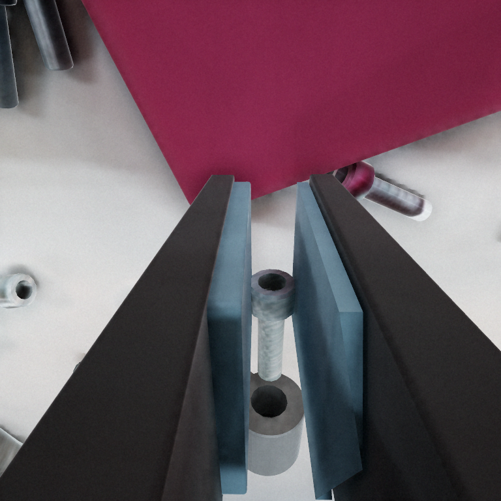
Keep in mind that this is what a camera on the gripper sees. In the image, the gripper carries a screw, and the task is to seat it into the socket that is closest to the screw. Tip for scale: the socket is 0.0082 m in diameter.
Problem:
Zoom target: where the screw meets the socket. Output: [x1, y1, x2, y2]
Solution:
[160, 271, 390, 501]
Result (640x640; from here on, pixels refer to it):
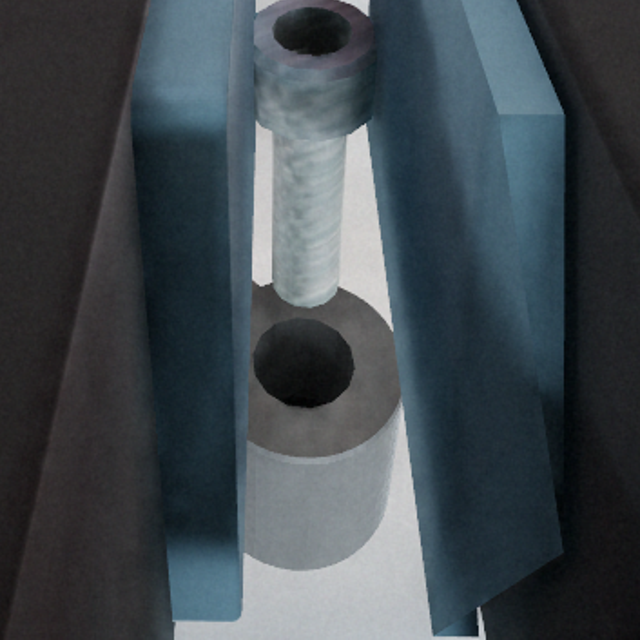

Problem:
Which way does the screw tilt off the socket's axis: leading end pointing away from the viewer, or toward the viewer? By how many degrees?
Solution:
0.0°

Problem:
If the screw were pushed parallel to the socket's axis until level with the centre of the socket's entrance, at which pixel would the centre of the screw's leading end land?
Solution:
(303, 309)

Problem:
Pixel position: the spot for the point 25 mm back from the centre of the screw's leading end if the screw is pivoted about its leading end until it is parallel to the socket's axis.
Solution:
(319, 42)

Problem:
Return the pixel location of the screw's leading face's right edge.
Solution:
(339, 285)

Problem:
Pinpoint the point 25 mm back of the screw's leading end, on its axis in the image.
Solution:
(311, 42)

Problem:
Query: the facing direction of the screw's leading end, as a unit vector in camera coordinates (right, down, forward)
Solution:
[0.01, 0.85, 0.53]

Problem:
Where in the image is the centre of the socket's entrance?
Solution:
(303, 361)

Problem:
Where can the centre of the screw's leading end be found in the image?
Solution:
(305, 283)

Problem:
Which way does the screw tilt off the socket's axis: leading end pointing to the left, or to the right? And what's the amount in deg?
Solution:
right, 1.2°

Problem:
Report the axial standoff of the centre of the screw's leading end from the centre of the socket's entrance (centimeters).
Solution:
0.33 cm

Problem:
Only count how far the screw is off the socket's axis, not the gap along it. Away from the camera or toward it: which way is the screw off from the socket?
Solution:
away

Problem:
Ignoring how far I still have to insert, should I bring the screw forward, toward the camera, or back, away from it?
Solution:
I should bring it forward.

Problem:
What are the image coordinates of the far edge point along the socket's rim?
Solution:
(305, 317)
